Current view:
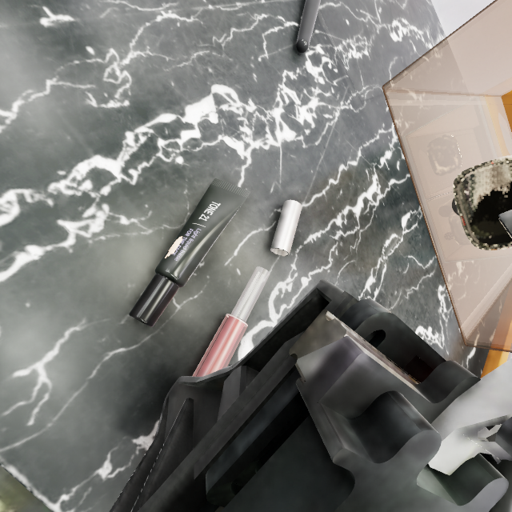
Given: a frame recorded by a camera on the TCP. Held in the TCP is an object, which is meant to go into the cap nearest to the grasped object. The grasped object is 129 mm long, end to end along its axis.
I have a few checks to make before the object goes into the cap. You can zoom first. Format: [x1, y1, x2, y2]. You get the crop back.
[190, 210, 290, 310]
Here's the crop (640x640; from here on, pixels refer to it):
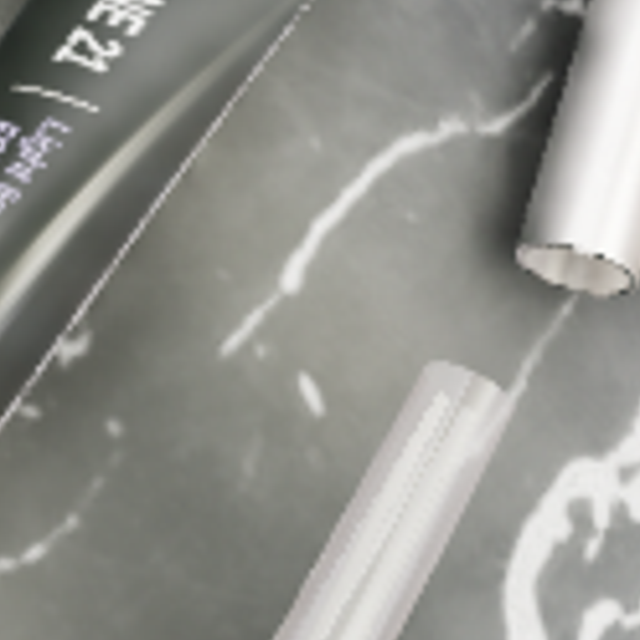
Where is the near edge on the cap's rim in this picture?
(582,251)
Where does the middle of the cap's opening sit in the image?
(576,270)
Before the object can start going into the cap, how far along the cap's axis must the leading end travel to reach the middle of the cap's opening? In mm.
17.4 mm
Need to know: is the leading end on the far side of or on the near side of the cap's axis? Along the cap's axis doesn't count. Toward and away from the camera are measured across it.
Near side
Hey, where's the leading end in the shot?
(469,389)
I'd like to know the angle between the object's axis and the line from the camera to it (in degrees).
69
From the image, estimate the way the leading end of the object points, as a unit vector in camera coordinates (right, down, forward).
[0.45, -0.80, 0.40]
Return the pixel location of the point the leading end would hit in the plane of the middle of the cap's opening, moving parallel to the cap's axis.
(513,243)
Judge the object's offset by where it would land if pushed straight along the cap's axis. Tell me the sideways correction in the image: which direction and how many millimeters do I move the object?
Right, 7.4 mm
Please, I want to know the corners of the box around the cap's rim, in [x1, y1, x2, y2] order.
[523, 246, 628, 292]
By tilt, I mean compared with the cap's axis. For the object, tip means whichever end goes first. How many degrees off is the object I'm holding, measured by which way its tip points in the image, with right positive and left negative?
10°
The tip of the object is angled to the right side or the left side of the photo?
It is angled to the right side.
